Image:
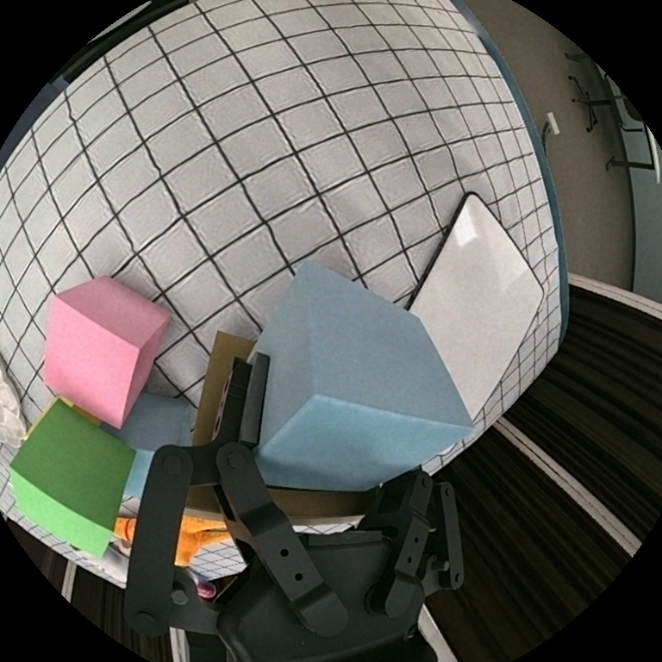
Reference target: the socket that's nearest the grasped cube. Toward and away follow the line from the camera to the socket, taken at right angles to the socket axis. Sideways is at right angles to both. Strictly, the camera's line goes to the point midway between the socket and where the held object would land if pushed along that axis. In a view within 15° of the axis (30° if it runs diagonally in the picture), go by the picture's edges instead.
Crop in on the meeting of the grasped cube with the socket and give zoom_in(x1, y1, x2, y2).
zoom_in(150, 320, 460, 630)
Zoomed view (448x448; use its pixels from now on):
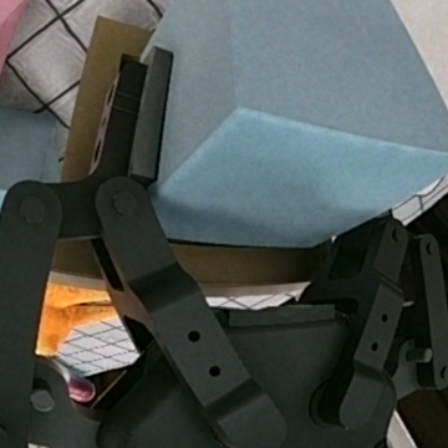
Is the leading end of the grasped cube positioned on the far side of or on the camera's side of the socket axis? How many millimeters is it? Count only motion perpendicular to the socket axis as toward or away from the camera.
1.1 mm to the camera's side
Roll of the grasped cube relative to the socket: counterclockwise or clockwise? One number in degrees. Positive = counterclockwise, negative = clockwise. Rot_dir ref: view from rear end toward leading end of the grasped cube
-2
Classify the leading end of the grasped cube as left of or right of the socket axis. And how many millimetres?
4.6 mm right
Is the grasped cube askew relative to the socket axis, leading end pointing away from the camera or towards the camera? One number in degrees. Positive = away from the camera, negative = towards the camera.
-4
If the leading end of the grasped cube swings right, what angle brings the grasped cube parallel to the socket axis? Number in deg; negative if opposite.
2
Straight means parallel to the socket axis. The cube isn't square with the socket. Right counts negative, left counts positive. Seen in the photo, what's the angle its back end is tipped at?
-2°
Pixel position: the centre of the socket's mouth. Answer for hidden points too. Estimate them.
(207, 151)
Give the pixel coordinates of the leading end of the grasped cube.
(220, 154)
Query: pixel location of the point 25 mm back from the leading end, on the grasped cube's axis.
(254, 121)
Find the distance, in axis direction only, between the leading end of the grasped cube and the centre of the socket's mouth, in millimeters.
5.5
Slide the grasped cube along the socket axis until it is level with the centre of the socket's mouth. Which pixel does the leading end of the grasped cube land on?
(214, 160)
